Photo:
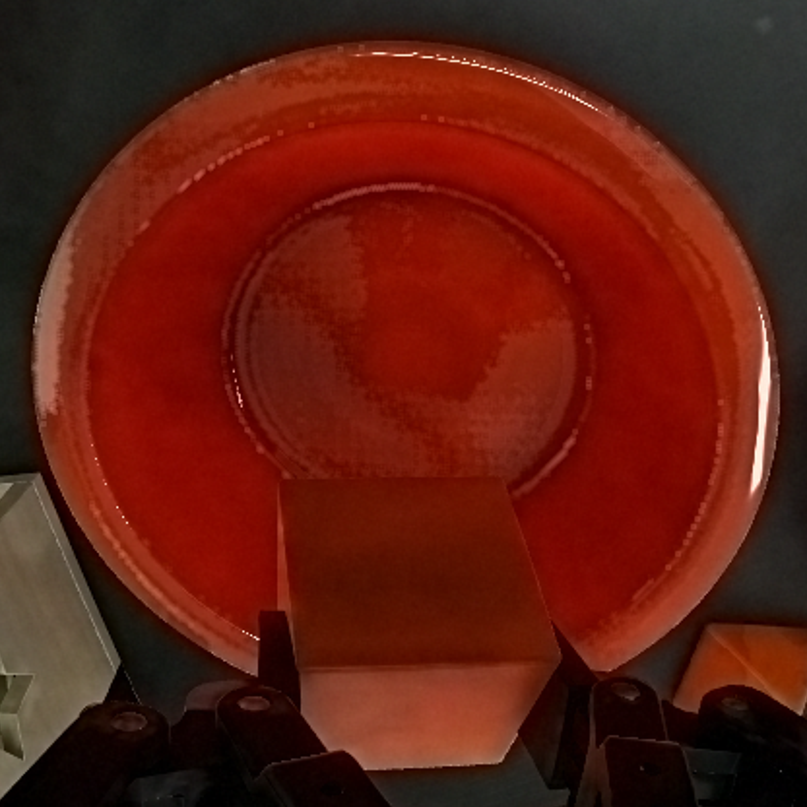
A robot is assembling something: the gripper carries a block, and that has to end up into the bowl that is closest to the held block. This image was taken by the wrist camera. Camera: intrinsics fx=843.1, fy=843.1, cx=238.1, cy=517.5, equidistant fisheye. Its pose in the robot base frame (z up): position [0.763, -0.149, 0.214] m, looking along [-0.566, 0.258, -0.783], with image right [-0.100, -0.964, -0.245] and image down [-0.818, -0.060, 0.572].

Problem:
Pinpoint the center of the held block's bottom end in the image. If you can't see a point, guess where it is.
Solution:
(381,544)
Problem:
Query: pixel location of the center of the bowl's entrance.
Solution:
(388,454)
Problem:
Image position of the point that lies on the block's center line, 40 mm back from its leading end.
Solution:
(398,707)
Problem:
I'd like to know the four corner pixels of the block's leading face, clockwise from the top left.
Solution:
(277,474), (503,472), (463,600), (277,604)
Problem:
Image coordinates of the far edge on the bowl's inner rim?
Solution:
(344,681)
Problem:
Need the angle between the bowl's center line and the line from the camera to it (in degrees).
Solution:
31 degrees
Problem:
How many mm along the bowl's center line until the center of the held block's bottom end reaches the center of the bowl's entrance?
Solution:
13 mm
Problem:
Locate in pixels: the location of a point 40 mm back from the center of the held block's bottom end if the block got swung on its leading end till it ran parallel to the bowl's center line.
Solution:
(356,672)
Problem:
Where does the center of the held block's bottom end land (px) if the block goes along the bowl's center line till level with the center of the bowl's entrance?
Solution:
(387,510)
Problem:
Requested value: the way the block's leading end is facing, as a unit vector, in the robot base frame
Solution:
[0.28, 0.20, -0.94]
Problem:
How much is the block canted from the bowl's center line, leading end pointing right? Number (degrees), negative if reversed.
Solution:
-14
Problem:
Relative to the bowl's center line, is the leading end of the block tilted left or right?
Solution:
Left
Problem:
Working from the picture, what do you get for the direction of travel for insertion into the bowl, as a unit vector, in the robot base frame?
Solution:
[0.00, 0.00, -1.00]
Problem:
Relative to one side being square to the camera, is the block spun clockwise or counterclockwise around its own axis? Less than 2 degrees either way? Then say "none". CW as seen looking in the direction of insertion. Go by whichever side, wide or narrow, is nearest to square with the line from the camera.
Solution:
Clockwise
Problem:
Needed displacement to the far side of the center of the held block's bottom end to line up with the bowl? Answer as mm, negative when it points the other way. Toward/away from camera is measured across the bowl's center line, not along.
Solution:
-15
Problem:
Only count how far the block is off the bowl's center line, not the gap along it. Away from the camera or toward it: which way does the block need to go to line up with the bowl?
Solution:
toward
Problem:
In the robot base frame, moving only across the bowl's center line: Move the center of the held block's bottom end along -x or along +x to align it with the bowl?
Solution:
+x
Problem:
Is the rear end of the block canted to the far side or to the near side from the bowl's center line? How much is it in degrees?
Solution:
Far side, 15 degrees
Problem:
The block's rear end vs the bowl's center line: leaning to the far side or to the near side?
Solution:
Far side
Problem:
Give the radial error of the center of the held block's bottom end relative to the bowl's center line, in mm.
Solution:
15 mm
